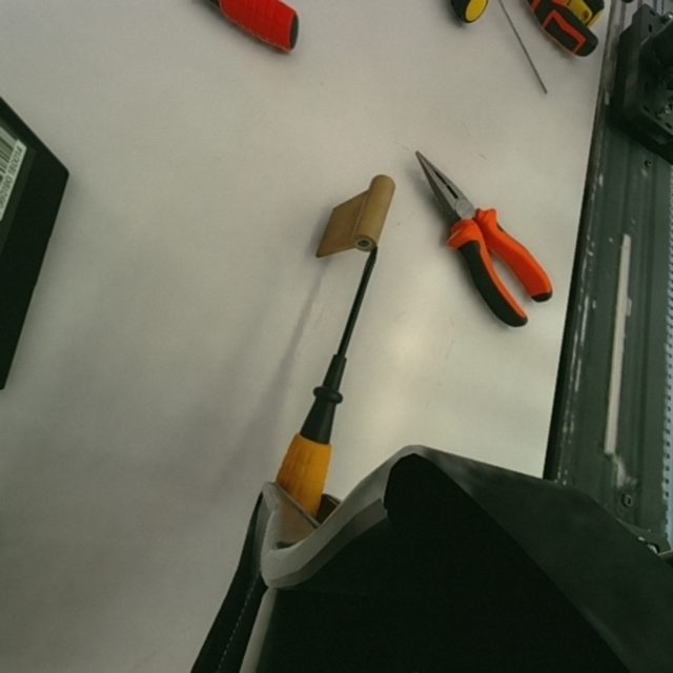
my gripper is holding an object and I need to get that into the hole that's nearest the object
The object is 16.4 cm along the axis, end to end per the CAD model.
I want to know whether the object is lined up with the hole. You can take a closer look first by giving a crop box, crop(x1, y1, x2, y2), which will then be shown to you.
crop(300, 210, 410, 320)
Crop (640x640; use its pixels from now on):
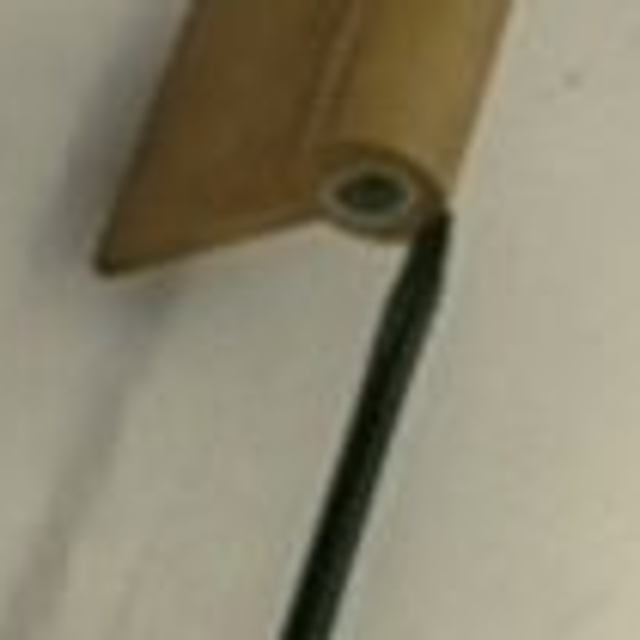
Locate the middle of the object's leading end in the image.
[436, 221]
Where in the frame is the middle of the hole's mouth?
[370, 195]
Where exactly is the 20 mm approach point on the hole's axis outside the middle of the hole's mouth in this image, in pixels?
[314, 366]
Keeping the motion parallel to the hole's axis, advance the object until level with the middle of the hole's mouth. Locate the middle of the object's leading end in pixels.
[441, 206]
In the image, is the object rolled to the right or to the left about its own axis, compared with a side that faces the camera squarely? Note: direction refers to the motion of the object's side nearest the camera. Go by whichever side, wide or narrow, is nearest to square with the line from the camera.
right
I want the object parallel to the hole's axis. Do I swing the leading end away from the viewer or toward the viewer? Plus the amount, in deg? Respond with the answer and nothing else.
0°
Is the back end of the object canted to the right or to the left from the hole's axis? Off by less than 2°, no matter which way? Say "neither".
neither
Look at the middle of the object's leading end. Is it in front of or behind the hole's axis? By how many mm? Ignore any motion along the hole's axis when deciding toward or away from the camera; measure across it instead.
1.7 mm in front
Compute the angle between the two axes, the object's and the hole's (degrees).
0
